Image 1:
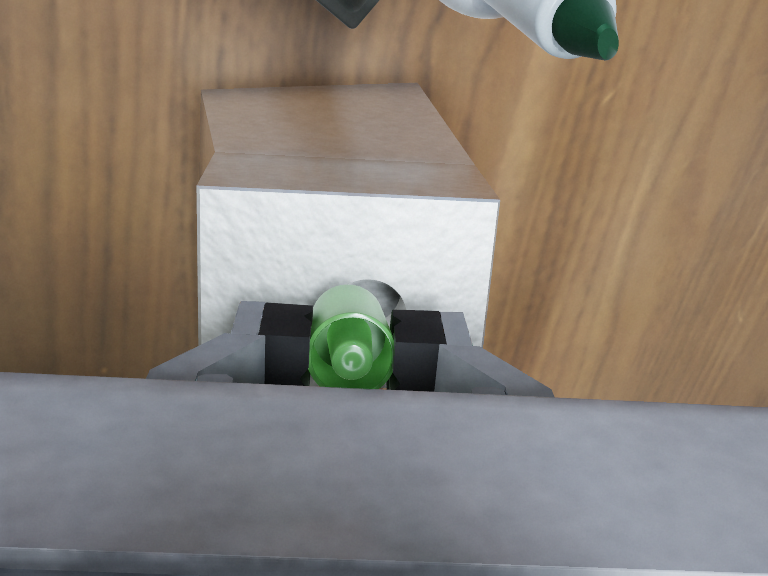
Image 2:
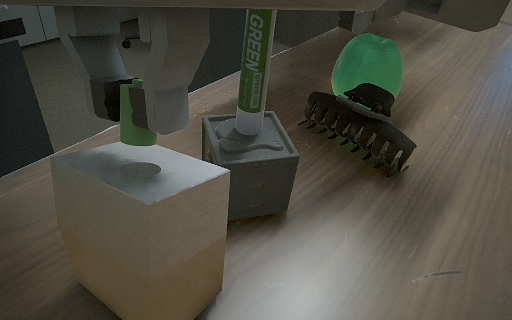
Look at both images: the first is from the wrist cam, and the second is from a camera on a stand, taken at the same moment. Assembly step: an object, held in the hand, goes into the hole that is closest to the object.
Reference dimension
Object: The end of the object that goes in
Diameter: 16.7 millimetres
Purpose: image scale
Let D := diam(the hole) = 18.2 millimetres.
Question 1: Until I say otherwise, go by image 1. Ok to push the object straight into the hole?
No. Tilt the object's tail end 6 degrees away from the camera, pivoting on its leading end. Move the object 4 mm right and 5 mm away from the camera. Then guide it straight in.
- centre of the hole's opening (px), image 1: (367, 316)
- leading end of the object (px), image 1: (347, 318)
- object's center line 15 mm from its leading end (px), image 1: (349, 340)
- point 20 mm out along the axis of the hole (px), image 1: (371, 354)
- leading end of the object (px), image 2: (138, 141)
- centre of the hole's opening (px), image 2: (139, 169)
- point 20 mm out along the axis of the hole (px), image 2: (138, 125)
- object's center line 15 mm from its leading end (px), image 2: (140, 108)
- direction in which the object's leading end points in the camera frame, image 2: [-0.14, 0.95, 0.26]
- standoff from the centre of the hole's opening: 11 mm
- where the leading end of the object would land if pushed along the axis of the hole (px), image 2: (139, 164)
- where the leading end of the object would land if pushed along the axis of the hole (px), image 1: (345, 300)
